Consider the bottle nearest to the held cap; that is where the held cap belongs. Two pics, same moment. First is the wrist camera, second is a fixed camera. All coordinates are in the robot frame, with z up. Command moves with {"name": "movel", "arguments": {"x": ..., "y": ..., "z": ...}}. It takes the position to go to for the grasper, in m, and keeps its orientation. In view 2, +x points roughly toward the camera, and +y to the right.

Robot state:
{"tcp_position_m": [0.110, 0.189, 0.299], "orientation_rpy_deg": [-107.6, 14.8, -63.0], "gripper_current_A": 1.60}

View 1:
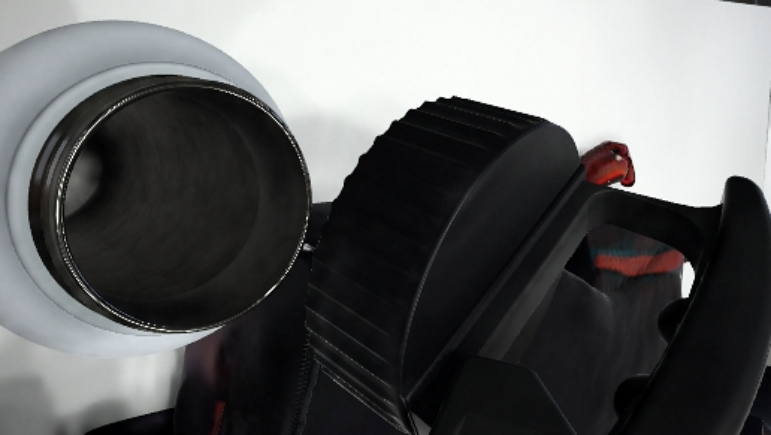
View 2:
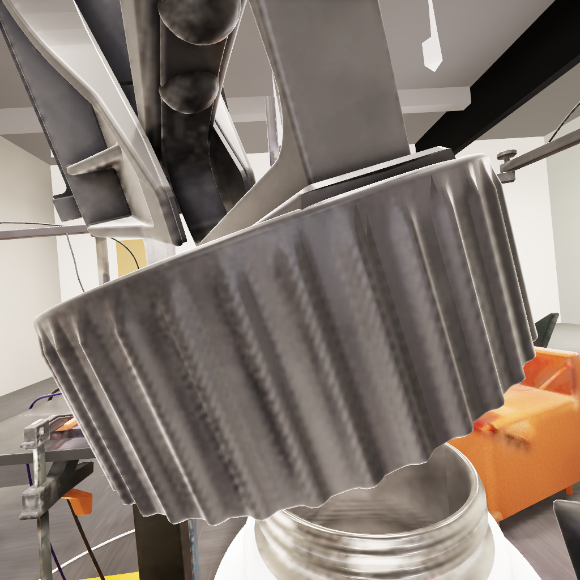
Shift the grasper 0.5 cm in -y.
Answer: {"name": "movel", "arguments": {"x": 0.110, "y": 0.184, "z": 0.299}}

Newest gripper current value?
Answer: 1.60 A

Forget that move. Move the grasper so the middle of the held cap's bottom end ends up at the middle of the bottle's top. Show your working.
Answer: Now at [0.110, 0.189, 0.299]
Move by [-0.033, 0.010, -0.035]
x: 0.110 - 0.033 = 0.077
y: 0.189 + 0.010 = 0.199
z: 0.299 - 0.035 = 0.264
Answer: {"name": "movel", "arguments": {"x": 0.077, "y": 0.199, "z": 0.264}}
